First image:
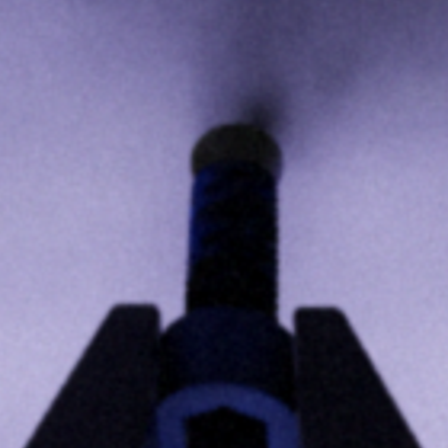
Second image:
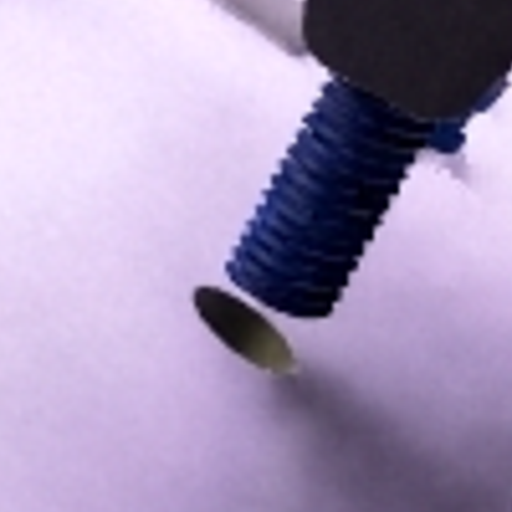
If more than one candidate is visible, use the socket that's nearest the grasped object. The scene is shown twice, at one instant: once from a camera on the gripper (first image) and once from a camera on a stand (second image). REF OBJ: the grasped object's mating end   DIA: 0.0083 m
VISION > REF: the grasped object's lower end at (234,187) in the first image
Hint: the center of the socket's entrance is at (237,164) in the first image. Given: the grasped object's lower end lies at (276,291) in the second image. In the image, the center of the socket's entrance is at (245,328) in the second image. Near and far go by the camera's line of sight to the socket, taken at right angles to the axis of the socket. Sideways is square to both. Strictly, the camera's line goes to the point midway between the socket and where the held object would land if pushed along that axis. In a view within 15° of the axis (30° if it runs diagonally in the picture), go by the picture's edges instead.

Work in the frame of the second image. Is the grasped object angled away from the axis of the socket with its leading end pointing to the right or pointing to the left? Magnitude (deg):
9° right
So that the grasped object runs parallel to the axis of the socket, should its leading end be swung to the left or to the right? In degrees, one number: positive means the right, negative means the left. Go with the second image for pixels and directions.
-9
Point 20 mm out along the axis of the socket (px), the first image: (231,294)
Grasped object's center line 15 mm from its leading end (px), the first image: (229,308)
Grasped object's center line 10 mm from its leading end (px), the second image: (338,178)
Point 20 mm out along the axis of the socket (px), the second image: (411,126)
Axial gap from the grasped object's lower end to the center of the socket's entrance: 3.9 mm
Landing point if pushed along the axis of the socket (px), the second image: (246,327)
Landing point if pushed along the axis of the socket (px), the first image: (235,164)
